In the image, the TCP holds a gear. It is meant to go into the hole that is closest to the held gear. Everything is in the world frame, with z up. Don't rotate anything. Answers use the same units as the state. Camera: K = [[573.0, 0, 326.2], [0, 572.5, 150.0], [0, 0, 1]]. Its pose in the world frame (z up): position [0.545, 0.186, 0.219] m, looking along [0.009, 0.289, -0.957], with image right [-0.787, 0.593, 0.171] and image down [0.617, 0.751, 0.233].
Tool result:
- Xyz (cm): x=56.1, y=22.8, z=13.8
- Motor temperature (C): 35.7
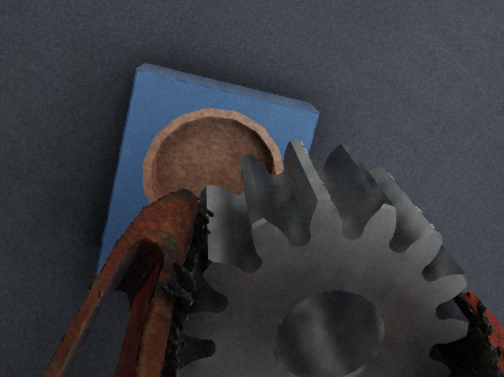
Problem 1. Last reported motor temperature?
35.7 C
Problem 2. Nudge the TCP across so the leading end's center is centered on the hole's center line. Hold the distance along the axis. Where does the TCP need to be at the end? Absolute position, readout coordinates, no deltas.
x=58.4, y=22.9, z=13.8
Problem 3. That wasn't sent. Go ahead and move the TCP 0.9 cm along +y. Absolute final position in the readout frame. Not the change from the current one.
x=56.1, y=23.7, z=13.8
